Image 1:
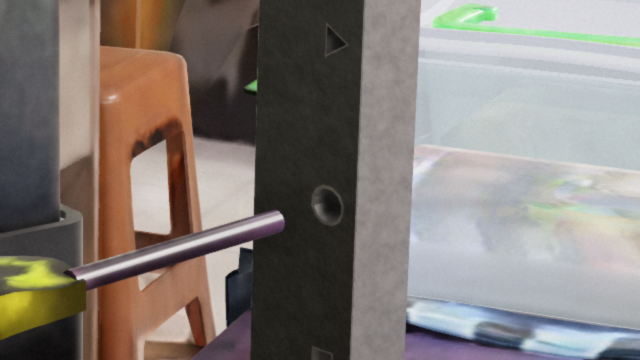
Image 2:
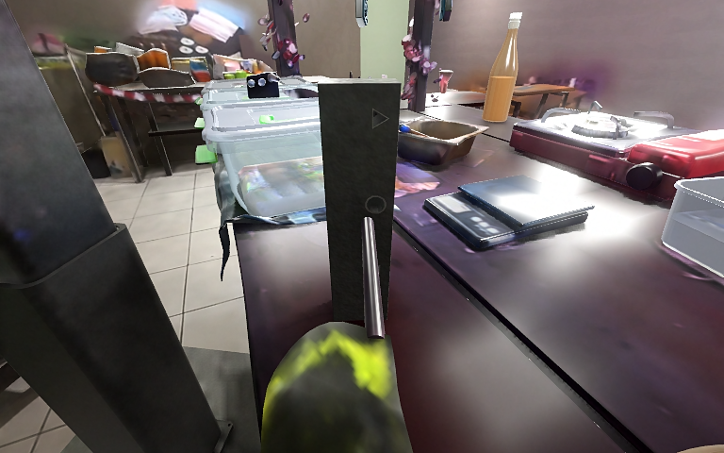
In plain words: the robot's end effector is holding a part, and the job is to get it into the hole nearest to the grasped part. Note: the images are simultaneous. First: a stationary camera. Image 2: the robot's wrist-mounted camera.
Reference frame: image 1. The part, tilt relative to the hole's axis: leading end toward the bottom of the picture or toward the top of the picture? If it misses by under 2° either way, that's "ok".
ok
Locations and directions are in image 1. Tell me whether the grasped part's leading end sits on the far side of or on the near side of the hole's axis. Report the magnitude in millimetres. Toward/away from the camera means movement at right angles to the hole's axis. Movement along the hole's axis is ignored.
Far side, 7.4 mm
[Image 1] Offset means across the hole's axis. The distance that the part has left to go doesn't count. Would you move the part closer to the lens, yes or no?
Yes
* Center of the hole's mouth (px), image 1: x=327, y=205
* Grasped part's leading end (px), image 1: x=276, y=221
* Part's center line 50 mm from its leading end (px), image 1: x=171, y=255
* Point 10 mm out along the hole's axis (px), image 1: x=307, y=211
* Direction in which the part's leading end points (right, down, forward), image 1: [0.65, -0.20, 0.73]
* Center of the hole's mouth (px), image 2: x=375, y=204
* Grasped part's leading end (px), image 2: x=367, y=222
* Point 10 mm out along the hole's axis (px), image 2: x=376, y=211
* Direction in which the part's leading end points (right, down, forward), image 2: [-0.05, -0.52, 0.85]
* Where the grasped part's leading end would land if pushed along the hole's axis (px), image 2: x=366, y=209
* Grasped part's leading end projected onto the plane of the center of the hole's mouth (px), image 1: x=312, y=210
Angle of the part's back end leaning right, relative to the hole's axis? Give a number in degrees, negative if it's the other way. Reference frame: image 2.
1
